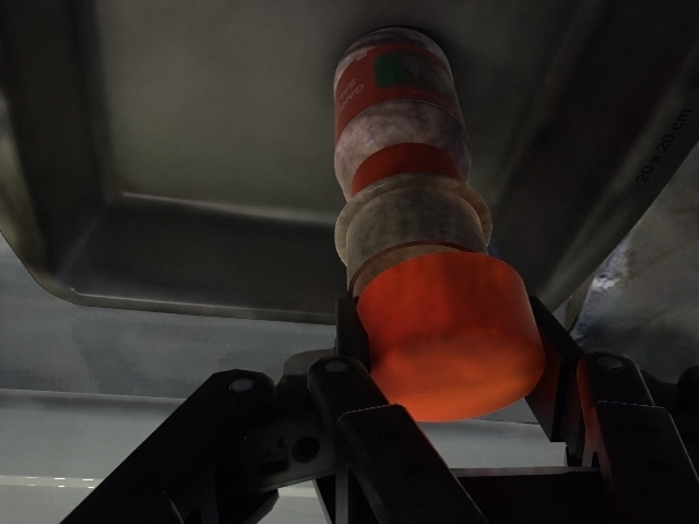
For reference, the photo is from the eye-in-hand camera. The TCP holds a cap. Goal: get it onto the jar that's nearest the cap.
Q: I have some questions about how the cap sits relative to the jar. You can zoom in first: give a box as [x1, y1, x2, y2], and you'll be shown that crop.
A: [230, 60, 590, 420]
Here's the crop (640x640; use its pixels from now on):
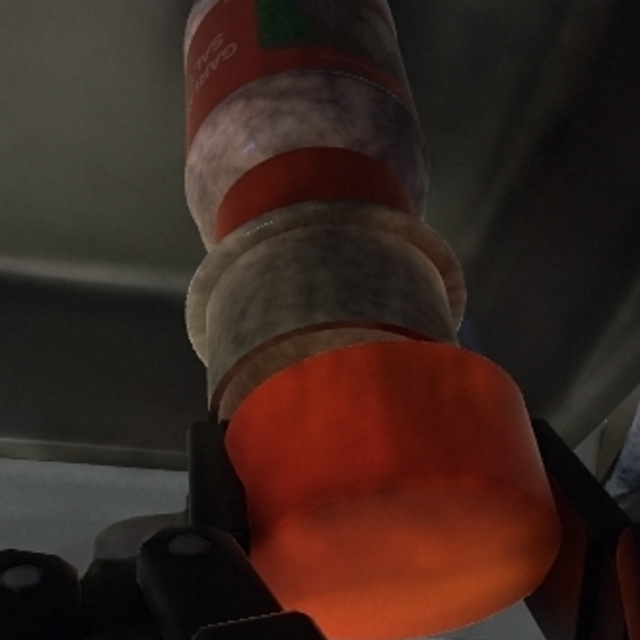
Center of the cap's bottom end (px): (373, 435)
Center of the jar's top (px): (339, 416)
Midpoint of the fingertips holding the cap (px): (362, 474)
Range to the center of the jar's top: 16.4 cm
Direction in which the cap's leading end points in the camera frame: [-0.06, -0.77, 0.64]
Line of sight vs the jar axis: 48°
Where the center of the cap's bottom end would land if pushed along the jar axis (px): (369, 418)
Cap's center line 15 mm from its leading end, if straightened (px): (387, 519)
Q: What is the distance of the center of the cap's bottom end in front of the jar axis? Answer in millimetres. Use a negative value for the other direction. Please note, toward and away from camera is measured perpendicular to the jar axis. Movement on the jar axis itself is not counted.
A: -1.5
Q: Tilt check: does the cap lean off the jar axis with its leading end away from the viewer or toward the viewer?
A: Toward
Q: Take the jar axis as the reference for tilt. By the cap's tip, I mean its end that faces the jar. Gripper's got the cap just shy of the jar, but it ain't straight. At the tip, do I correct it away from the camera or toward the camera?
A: Away
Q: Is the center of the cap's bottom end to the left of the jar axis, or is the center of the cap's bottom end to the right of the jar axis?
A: Right
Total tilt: 6°
